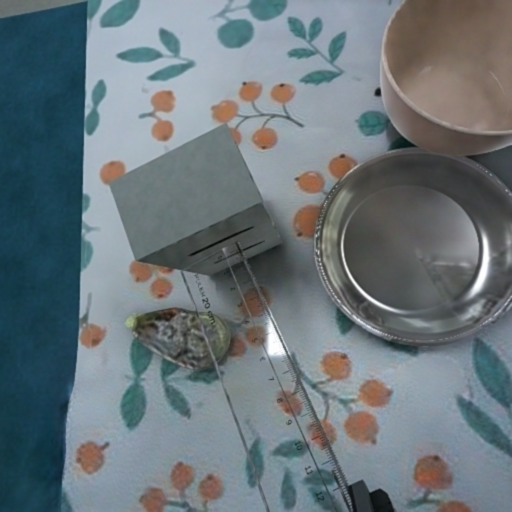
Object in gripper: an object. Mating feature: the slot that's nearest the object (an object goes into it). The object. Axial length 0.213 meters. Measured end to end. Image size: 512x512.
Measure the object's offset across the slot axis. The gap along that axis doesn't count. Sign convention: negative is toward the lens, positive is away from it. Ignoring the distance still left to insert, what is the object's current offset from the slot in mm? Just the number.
4

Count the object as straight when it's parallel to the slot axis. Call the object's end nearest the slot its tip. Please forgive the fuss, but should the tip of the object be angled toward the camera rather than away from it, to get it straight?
Yes

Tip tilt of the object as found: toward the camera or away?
As found, the tip is tilted 12° away from the camera.

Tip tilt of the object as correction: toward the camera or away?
As correction, the tip should be tilted 12° toward the camera.

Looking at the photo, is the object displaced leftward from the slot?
Yes

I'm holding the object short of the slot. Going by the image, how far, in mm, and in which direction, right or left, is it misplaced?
9 mm, left

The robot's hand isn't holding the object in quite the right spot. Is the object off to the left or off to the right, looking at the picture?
It's off to the left.
